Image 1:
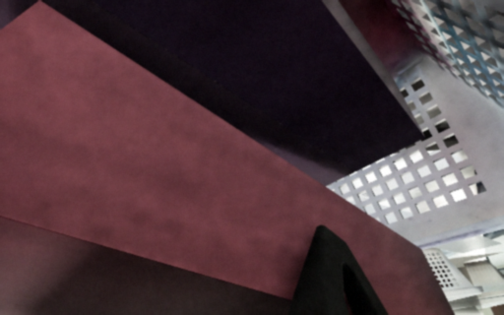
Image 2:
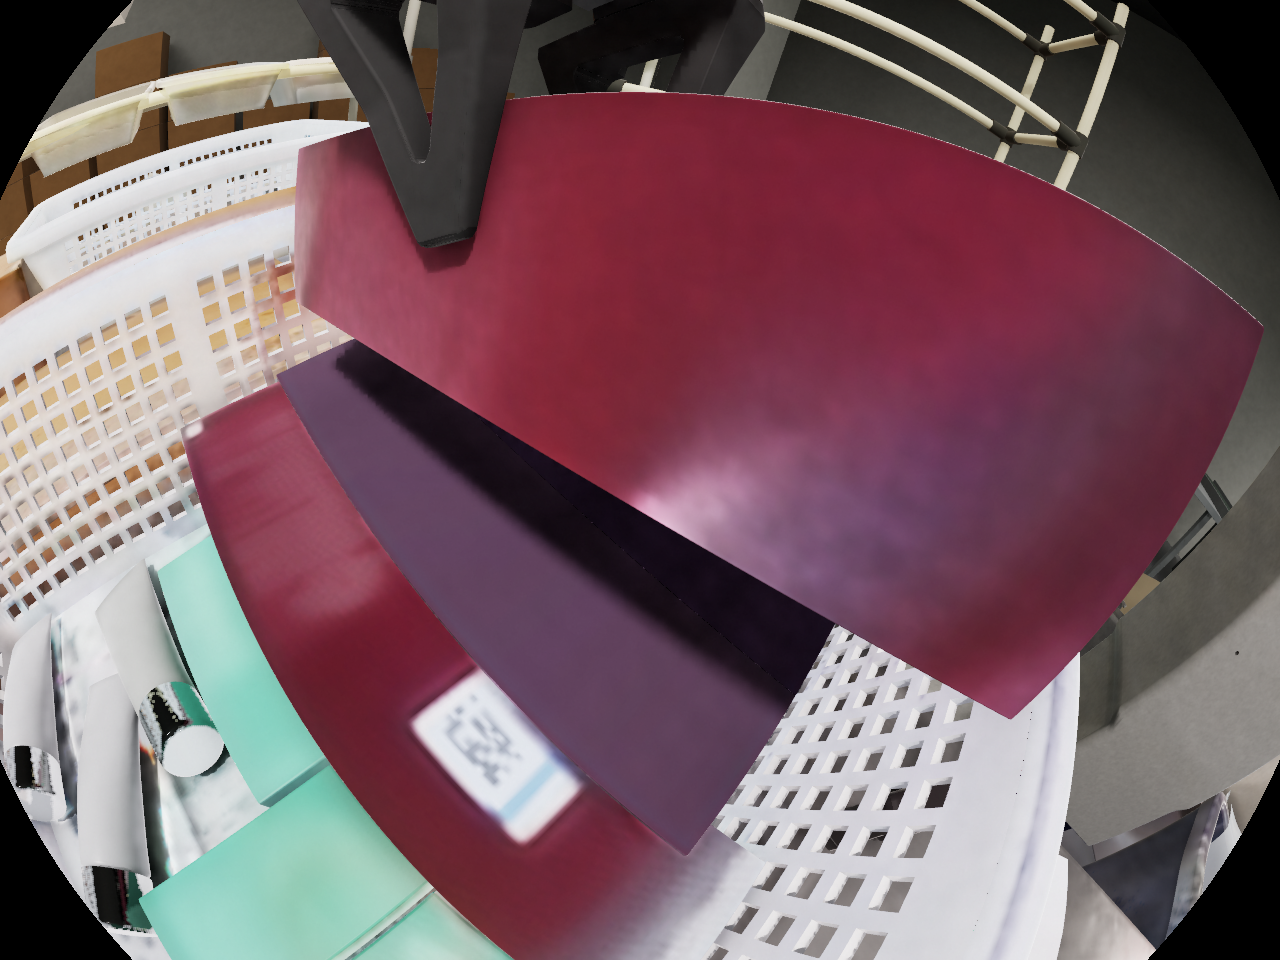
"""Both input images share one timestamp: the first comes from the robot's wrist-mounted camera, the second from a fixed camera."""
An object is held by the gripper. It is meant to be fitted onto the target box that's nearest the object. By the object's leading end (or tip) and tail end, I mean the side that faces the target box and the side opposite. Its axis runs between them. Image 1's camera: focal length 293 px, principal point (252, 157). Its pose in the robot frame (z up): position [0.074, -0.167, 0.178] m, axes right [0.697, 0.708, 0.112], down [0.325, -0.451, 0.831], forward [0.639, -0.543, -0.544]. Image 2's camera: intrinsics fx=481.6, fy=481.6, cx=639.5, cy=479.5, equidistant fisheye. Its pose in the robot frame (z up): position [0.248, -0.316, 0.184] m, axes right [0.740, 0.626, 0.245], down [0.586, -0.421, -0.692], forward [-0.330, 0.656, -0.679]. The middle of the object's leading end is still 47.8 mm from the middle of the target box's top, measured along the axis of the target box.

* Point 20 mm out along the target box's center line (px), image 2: (459, 449)
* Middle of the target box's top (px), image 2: (460, 499)
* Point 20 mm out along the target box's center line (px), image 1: (229, 165)
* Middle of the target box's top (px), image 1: (227, 135)
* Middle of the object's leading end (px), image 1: (273, 208)
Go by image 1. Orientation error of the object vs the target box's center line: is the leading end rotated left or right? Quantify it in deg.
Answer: 2° right
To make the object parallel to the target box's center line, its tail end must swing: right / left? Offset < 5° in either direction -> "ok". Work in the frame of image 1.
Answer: ok
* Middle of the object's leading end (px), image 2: (543, 366)
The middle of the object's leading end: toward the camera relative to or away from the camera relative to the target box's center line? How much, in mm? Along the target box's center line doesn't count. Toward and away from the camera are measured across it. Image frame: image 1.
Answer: 0.9 mm toward
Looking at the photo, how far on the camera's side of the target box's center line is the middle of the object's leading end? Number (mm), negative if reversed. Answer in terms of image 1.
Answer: 0.9
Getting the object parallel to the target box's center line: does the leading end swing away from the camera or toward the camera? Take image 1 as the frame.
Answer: Toward
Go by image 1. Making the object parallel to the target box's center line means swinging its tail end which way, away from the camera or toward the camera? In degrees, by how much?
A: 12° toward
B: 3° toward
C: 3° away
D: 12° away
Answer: D
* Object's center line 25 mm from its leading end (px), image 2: (556, 261)
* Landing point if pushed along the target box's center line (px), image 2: (525, 501)
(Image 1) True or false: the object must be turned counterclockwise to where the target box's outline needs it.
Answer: False
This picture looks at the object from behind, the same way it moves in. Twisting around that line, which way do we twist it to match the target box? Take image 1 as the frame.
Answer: Clockwise.
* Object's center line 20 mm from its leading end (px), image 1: (279, 246)
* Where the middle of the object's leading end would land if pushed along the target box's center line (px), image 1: (260, 130)
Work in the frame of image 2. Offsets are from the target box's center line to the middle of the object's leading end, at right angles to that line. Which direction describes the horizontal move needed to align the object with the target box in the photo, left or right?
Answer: Left
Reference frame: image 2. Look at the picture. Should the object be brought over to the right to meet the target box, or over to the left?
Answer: left
